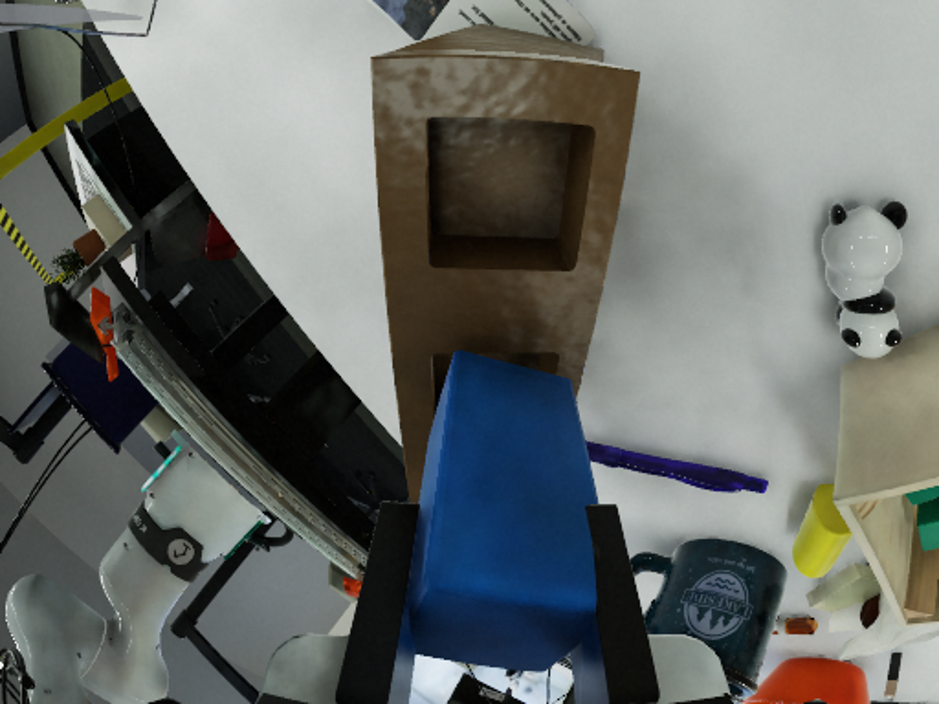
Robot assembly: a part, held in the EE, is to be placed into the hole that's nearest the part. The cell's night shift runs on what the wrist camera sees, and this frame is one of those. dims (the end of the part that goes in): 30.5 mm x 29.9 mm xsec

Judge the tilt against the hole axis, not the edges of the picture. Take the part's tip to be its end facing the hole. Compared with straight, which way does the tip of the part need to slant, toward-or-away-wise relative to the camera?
Toward the camera
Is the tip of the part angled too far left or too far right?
Too far right
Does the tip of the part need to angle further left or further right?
Further left
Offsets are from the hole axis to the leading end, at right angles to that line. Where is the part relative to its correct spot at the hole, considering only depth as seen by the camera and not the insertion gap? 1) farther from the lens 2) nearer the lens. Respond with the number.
2
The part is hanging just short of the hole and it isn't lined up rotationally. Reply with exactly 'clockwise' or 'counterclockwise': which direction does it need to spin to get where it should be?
counterclockwise
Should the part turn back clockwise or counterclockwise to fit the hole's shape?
counterclockwise
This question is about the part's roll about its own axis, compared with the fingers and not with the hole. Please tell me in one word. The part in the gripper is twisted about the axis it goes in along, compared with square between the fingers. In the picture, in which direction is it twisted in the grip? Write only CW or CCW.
CW
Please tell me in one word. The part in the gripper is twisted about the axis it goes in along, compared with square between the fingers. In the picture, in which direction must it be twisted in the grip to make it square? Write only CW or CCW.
CCW
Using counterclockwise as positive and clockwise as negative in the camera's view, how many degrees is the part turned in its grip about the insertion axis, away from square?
-15°
